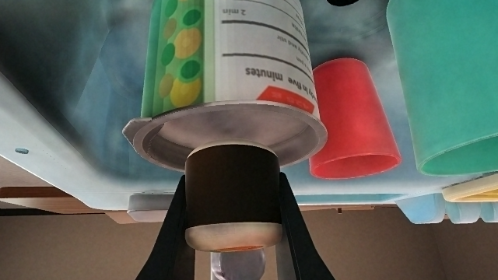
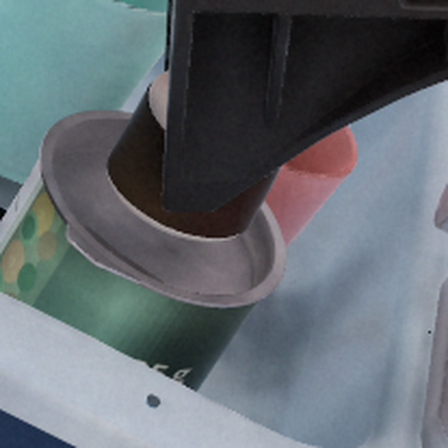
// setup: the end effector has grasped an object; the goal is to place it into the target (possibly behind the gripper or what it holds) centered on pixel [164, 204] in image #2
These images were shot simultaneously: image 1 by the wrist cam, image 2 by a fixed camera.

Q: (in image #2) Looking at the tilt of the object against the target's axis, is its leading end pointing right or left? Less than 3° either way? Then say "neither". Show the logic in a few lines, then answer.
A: Leading end at [172, 205]
10 mm back along its center line: [189, 174]
If it were straight, that would be at [191, 175]
The difference has a component of 1.8 px left
At about 4.17 px/mm, that's 1.8 / 4.17 = 0.4 mm
Its tail end leans asin(0.4 / 10) = 2° that way, so its leading end points right
Final answer: neither

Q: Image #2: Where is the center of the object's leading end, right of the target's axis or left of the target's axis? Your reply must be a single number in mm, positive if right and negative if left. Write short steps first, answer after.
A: Leading end at [172, 205], target at [164, 204]
Gap along the axis ≈ 0.9 mm
Pushed straight in, it lands at [170, 207]
Its miss has a component of 6.7 px right
Scale that way ≈ 4.14 px/mm
Offset = 6.7 / 4.14 = 1.6 mm
Final answer: 1.6
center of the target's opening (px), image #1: [232, 149]
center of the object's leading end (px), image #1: [232, 153]
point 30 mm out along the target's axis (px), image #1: [235, 237]
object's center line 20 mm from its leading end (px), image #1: [234, 209]
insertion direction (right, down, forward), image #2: [-0.45, 0.70, 0.56]
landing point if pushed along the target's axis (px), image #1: [232, 151]
